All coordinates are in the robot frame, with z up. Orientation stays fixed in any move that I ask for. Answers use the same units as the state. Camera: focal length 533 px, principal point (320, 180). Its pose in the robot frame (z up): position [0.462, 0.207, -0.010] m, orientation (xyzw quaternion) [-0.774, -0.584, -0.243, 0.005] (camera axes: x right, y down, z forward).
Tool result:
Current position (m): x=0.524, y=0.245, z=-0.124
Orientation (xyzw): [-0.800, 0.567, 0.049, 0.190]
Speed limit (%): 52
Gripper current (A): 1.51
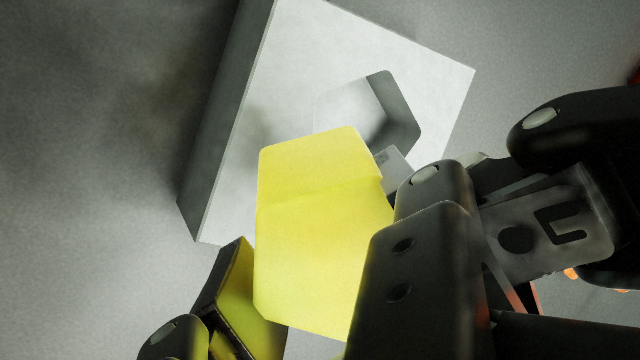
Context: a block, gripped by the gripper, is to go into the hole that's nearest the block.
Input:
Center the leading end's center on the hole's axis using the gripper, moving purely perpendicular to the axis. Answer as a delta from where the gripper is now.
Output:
x=-0.002, y=0.029, z=0.000
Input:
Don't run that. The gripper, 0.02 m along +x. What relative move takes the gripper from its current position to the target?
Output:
x=0.020, y=0.000, z=0.000
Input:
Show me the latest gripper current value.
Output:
1.51 A
